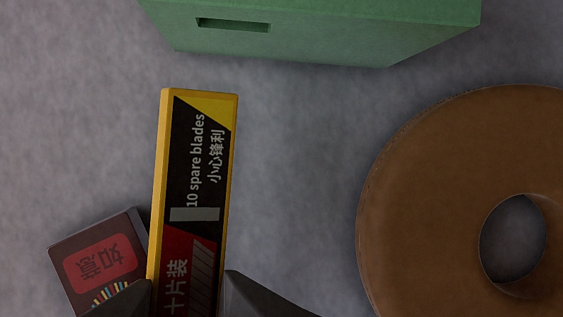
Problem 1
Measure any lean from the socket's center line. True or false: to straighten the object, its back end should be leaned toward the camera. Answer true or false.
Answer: true
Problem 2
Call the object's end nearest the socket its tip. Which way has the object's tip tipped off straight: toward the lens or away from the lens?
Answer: Toward the lens, by 4°.
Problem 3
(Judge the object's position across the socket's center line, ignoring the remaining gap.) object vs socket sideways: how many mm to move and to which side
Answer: 6.0 mm, right
